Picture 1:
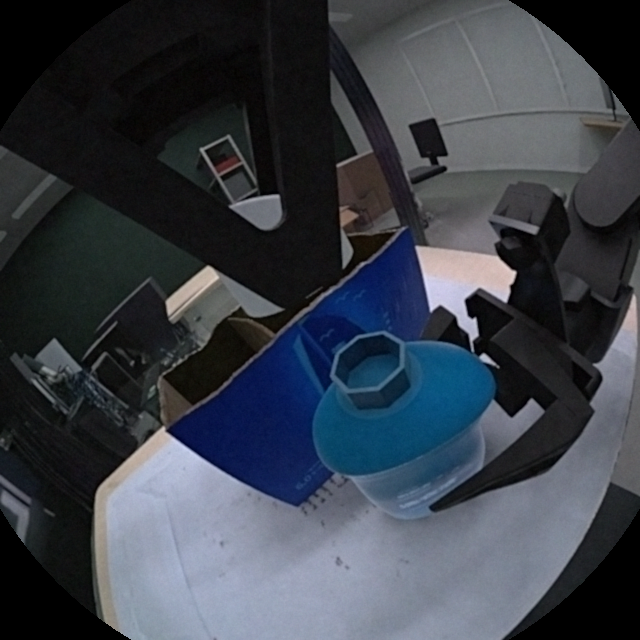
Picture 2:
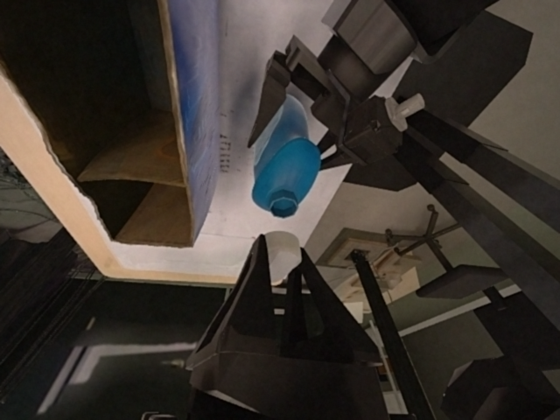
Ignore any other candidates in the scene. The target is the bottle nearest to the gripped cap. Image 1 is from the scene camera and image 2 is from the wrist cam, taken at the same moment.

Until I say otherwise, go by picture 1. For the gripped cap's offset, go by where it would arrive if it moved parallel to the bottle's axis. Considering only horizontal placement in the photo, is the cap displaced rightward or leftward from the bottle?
It's displaced leftward.

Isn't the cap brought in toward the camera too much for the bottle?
No

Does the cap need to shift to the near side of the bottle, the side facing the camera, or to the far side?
near

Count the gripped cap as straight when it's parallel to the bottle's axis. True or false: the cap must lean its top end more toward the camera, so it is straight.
True

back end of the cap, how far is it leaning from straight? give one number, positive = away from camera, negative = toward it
+3°

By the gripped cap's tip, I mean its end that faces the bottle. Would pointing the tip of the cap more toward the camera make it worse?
Yes
